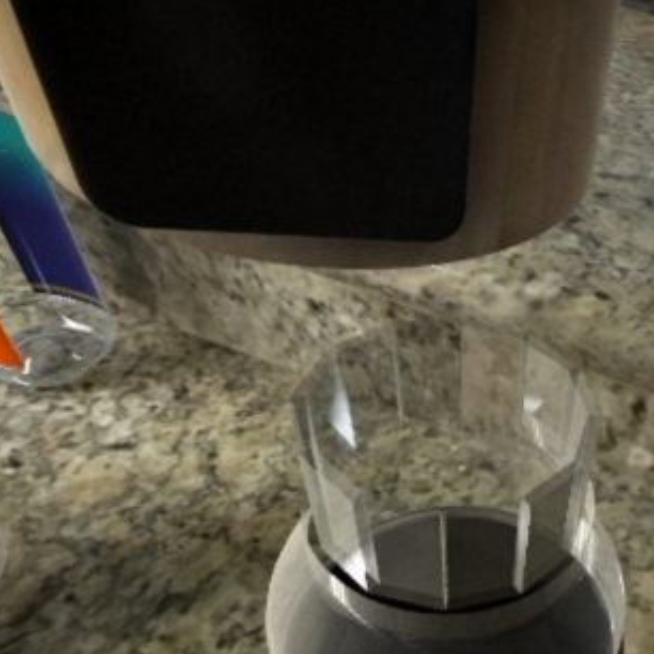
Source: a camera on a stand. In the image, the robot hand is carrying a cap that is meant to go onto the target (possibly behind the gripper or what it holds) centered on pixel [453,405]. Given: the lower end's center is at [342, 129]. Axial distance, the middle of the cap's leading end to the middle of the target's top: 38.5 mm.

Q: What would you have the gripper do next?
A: Move the cap 10.2 mm to the right and 2.3 mm away from the viewer. Then guide it straight on.
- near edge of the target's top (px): [466, 520]
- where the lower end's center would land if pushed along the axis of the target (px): [378, 418]
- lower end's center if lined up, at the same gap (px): [448, 128]
